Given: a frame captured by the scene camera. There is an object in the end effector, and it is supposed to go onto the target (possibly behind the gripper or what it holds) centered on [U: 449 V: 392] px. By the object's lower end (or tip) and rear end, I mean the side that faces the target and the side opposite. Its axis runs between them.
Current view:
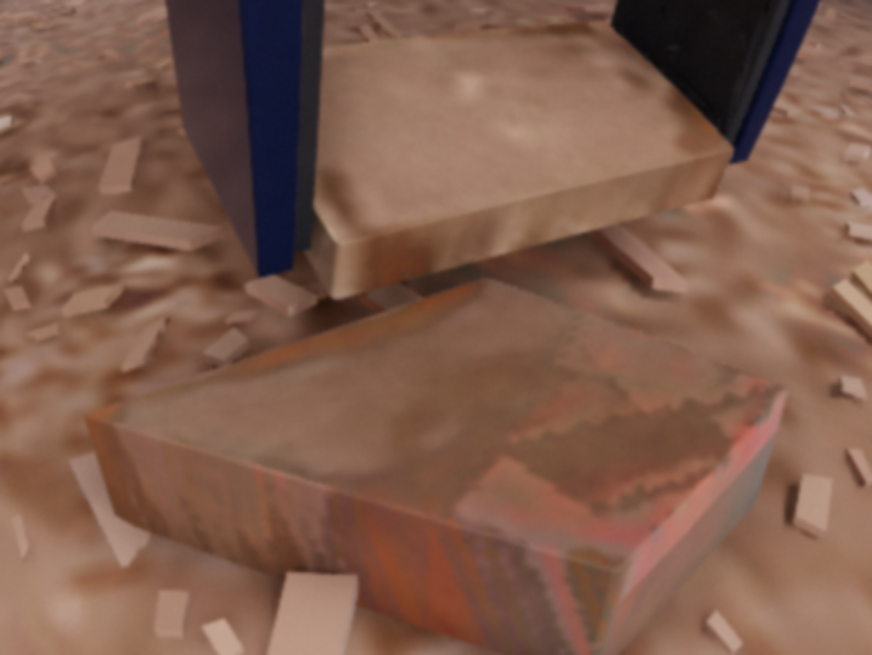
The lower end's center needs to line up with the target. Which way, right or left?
left
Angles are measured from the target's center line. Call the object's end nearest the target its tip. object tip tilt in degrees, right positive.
-10
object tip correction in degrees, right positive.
10
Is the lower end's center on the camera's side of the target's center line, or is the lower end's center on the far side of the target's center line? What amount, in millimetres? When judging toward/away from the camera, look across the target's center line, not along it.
far side, 41 mm
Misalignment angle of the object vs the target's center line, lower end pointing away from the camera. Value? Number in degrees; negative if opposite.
15
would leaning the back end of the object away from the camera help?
yes
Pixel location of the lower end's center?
(476, 149)
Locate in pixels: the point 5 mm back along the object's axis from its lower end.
(482, 117)
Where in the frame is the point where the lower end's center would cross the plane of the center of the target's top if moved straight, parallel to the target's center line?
(477, 193)
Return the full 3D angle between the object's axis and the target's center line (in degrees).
18°
